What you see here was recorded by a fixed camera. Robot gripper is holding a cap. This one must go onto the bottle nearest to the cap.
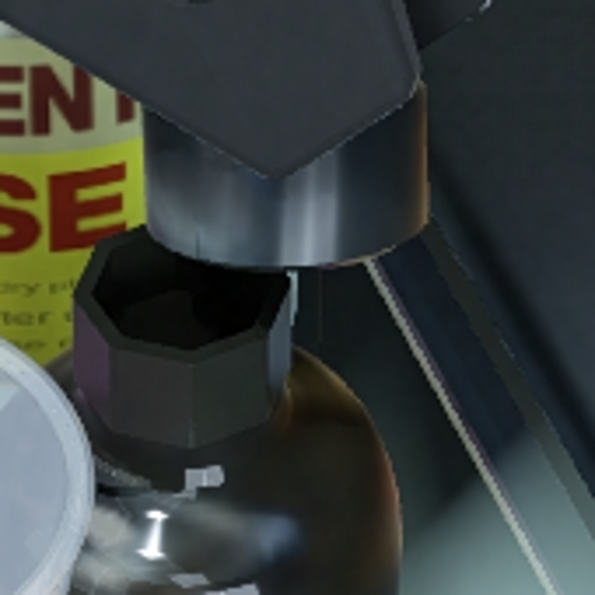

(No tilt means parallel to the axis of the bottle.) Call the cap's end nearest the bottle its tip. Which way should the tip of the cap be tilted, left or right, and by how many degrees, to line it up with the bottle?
Left, 2 degrees
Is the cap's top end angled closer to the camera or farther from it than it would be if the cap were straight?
It's angled farther from the camera.
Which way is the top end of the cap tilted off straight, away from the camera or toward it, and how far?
Away from the camera, 23 degrees
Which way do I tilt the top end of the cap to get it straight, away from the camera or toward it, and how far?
Toward the camera, 23 degrees
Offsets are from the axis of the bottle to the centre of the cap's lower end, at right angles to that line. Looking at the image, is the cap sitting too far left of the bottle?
No
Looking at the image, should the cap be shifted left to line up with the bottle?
Yes
